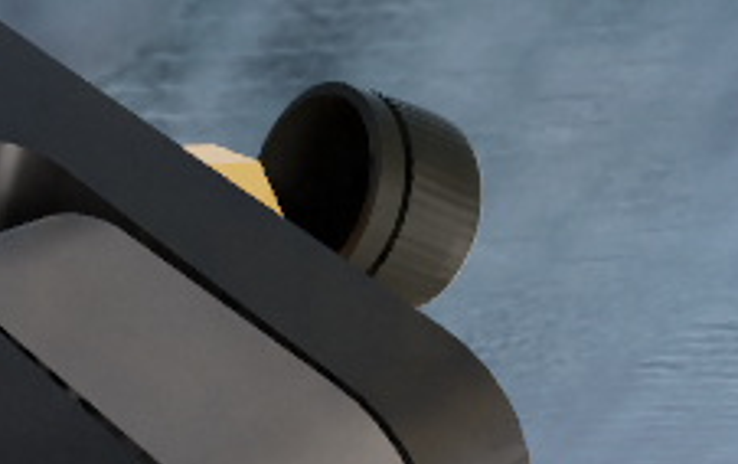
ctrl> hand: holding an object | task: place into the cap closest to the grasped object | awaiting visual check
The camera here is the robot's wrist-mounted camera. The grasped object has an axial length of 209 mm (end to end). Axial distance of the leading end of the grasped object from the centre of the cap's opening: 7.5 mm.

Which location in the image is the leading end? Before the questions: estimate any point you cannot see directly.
(225, 233)
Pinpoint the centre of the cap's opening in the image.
(307, 185)
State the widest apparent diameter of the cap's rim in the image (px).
191
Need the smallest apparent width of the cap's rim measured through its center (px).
110
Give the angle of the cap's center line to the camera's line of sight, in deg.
56
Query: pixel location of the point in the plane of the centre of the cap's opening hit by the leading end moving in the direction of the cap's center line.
(272, 245)
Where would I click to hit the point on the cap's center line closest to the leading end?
(260, 172)
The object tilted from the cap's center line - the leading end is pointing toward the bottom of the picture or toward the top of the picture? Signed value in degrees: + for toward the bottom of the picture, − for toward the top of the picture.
-15
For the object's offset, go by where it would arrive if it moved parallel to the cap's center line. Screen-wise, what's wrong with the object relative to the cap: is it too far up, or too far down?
It's too far down on the screen.
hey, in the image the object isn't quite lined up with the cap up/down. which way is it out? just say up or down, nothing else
down
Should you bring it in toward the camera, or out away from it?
In toward the camera
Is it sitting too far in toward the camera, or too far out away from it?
Too far out away from it
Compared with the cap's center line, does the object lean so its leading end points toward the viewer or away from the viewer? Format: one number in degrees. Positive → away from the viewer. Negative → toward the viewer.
11
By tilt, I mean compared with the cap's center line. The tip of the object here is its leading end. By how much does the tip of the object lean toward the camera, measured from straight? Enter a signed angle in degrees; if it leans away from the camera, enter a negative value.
-11°
